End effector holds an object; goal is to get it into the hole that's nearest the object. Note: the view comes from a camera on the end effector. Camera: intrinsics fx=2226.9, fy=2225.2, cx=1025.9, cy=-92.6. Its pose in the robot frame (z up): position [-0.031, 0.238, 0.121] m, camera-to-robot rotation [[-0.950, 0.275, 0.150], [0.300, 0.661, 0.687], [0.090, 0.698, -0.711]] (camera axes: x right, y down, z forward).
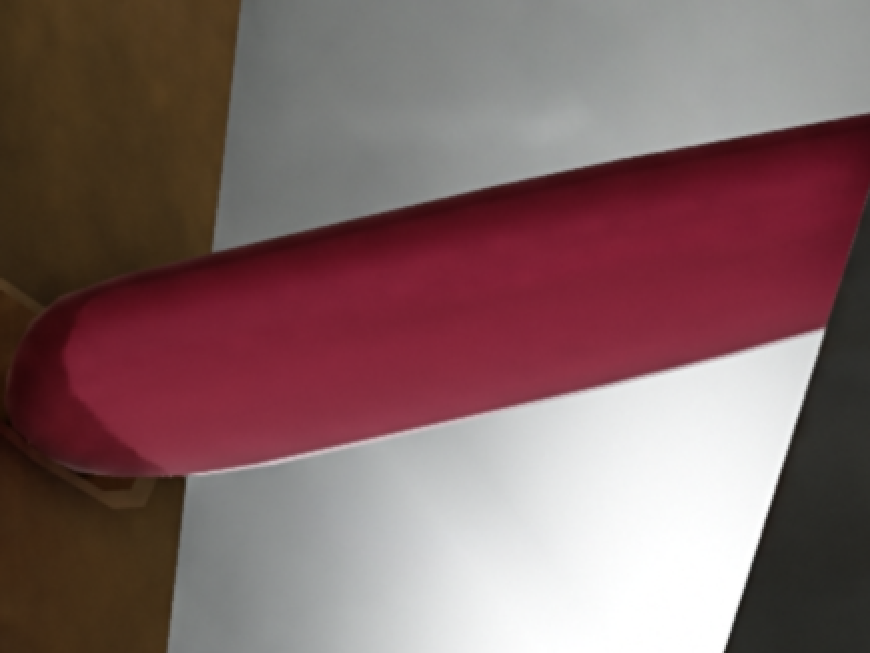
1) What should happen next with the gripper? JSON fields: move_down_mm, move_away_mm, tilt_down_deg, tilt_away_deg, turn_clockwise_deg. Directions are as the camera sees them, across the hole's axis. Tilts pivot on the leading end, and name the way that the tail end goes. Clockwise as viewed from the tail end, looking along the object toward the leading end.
{"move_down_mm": -1.1, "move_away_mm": 4.2, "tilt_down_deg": -2, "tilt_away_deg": 2, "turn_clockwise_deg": 0}

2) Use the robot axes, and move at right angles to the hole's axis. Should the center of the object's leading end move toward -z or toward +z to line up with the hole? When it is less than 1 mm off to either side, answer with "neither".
-z

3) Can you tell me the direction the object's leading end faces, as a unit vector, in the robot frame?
[1.00, 0.00, -0.05]

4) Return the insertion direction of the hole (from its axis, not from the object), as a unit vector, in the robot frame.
[1.00, 0.00, 0.00]

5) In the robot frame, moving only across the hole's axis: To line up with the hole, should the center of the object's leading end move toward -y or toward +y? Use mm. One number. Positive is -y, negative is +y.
-2
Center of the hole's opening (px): (50, 390)
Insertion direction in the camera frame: [-0.95, 0.28, 0.15]
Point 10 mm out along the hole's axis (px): (179, 354)
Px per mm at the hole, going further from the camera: 9.0
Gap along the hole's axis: 1 mm
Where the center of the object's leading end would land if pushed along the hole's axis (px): (16, 416)
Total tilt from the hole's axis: 3°
